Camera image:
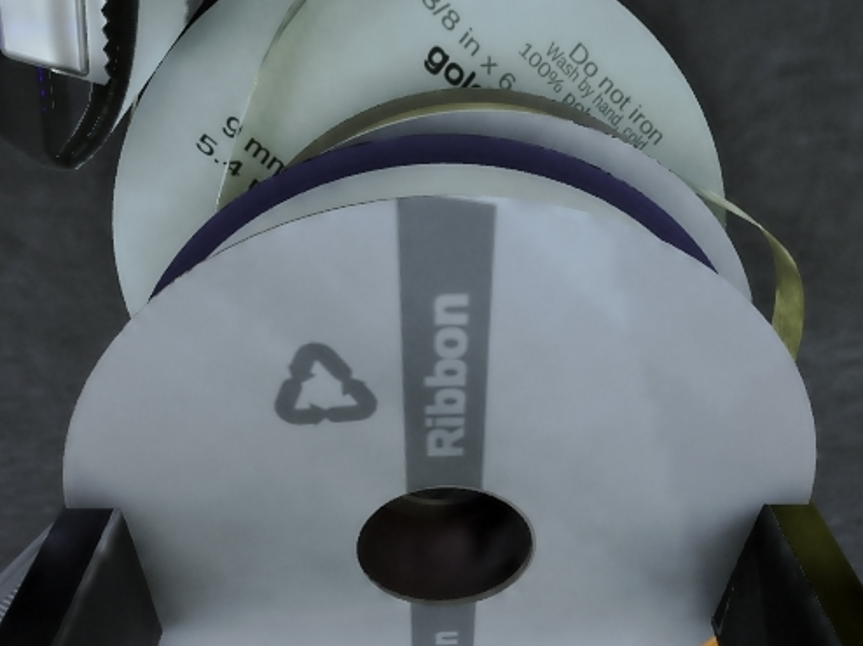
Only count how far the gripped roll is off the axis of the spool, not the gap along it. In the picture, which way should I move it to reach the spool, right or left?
right
